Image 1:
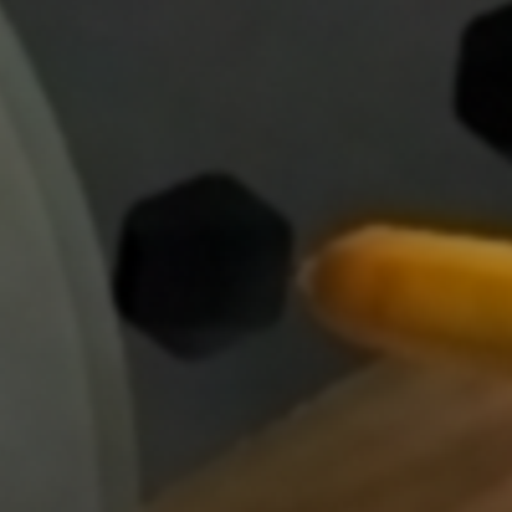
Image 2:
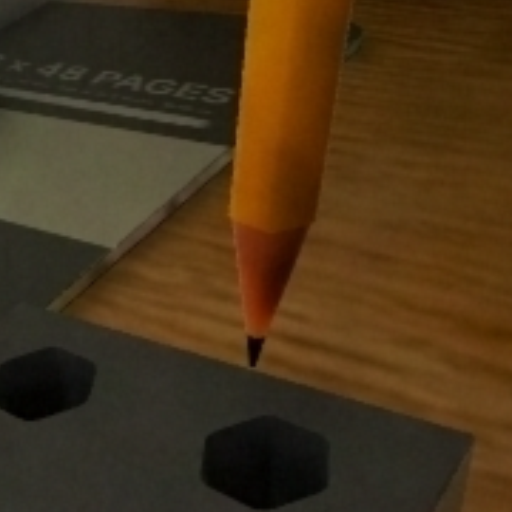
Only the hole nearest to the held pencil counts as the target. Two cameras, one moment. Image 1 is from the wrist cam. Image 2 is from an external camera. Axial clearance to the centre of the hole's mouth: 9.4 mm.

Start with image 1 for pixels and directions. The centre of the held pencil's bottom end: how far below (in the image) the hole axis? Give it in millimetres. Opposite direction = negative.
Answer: +0.9
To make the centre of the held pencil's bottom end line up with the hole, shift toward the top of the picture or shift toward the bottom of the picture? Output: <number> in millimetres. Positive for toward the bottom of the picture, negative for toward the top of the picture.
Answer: -0.9
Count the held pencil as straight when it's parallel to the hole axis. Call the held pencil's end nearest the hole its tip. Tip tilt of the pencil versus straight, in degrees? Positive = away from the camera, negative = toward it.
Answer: +4°
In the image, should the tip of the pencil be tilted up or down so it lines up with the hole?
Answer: down
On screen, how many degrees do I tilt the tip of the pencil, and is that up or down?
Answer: 4°, down
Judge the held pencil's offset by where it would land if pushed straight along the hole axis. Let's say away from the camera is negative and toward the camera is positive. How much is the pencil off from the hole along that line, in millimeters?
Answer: -3.1 mm
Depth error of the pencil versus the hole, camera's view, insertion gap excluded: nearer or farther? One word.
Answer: farther
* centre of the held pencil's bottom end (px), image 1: (295, 271)
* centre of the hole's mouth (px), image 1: (204, 266)
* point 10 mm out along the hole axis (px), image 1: (252, 262)
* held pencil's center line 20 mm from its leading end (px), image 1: (381, 286)
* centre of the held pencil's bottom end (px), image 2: (252, 366)
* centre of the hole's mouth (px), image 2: (265, 460)
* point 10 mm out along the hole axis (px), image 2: (265, 381)
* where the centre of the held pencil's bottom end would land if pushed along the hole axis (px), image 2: (252, 439)
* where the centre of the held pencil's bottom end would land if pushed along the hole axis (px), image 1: (248, 275)
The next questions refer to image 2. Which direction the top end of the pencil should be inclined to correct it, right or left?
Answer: It should be inclined to the left.
